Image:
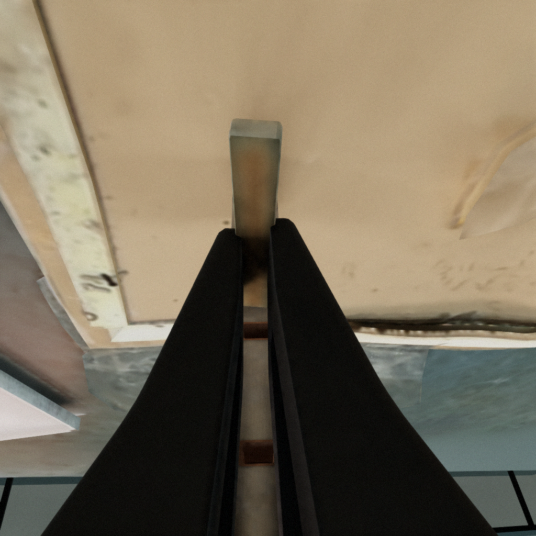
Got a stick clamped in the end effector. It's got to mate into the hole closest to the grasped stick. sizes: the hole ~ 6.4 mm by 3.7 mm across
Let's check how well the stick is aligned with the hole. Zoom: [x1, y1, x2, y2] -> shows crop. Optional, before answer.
[180, 190, 380, 390]
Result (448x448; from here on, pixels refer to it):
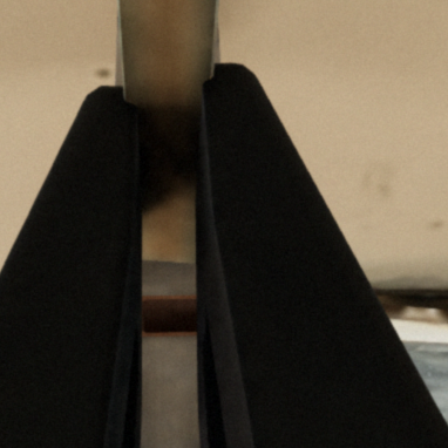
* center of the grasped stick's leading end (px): [167, 248]
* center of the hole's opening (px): [172, 315]
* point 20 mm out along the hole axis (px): [170, 197]
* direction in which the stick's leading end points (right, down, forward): [-0.03, 0.49, 0.87]
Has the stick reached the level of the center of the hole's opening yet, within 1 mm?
no
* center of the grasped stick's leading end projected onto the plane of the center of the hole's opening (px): [169, 313]
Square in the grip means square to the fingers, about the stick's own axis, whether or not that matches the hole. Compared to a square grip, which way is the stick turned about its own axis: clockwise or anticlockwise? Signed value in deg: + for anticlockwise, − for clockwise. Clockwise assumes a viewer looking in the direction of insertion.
-5.0
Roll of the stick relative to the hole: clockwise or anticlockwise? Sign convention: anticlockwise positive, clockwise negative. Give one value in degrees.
-5.2
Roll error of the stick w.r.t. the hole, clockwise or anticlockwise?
clockwise
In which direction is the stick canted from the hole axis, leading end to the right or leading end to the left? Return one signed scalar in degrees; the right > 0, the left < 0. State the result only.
-0.8
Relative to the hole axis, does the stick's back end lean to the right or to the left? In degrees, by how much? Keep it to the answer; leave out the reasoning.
right, 0.8°
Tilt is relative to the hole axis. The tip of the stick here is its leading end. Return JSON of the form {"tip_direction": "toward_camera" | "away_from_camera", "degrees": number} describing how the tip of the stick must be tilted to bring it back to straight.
{"tip_direction": "toward_camera", "degrees": 7.4}
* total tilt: 7.5°
